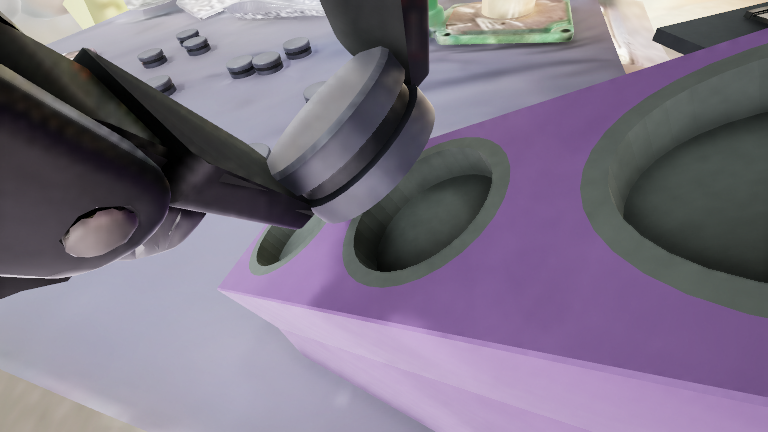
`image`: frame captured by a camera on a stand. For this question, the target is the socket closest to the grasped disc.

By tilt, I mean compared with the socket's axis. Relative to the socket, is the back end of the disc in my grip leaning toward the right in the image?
No

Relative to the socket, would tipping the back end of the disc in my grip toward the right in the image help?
Yes

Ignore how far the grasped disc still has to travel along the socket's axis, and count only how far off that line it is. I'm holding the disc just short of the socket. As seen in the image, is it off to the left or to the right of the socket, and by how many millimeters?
To the left, 1.0 mm

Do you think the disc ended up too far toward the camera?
No

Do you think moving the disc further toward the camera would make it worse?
No

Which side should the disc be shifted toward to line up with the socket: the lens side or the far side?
the lens side
